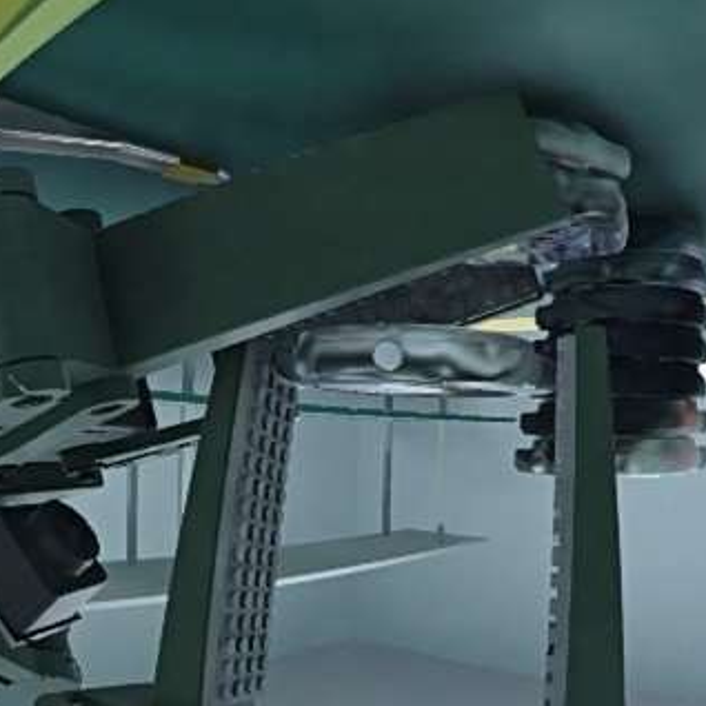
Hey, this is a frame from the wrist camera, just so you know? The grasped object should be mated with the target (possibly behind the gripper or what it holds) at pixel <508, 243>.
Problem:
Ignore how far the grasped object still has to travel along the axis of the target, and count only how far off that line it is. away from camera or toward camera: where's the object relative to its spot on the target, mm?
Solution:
toward camera, 6.6 mm
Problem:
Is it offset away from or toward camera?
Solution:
Toward
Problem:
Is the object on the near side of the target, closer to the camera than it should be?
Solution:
Yes
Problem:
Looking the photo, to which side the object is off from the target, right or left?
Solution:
Left
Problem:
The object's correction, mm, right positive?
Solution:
17.2 mm
